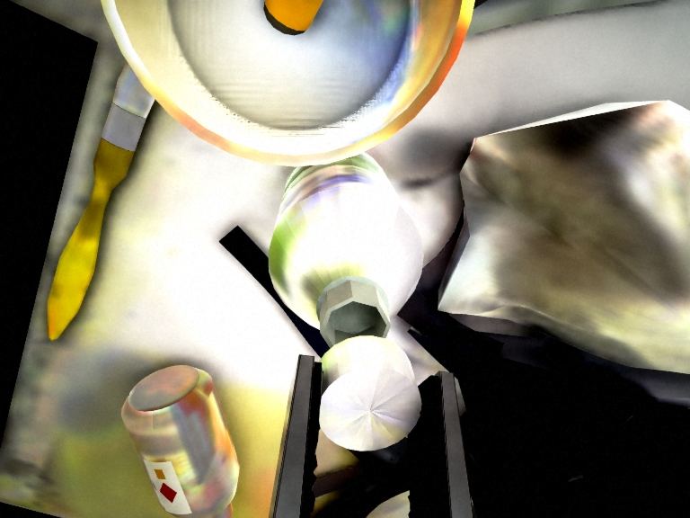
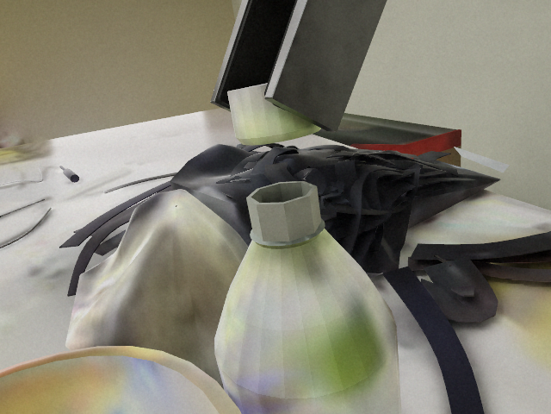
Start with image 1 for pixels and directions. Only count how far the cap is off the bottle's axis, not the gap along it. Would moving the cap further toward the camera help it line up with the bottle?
Yes

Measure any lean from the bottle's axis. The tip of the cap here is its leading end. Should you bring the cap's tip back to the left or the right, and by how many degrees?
The right, 3°
